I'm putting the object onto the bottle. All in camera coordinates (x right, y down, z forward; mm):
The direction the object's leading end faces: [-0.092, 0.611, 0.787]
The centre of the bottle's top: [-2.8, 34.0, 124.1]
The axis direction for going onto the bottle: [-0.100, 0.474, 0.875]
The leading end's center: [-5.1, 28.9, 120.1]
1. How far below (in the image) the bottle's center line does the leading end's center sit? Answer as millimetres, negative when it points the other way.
-3

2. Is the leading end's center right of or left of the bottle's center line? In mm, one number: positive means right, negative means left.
-3

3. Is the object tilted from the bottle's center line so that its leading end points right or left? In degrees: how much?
0°

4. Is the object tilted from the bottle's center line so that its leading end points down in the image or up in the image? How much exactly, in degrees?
down, 9°
